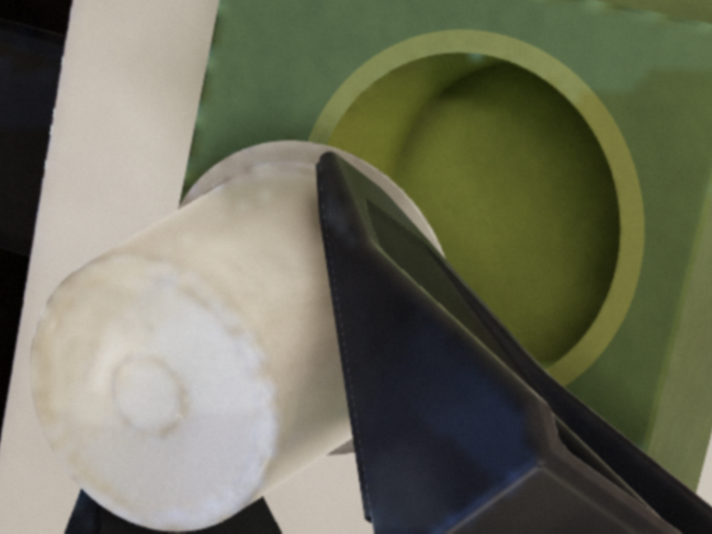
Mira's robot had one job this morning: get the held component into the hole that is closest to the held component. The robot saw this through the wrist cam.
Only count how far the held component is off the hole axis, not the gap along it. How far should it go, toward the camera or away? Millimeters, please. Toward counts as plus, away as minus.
+24.7 mm

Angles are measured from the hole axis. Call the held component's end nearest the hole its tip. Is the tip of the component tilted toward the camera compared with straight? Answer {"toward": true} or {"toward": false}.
{"toward": false}

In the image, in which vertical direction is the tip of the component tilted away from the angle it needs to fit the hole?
Up

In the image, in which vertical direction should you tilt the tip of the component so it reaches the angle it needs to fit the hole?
Down
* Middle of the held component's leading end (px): (302, 299)
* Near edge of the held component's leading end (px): (450, 271)
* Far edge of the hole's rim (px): (315, 248)
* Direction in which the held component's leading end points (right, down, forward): [0.41, -0.15, 0.90]
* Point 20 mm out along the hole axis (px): (393, 229)
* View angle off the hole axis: 26°
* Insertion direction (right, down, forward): [0.52, 0.00, 0.86]
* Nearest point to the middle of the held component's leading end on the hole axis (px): (431, 224)
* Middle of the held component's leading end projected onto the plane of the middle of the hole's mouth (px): (330, 293)
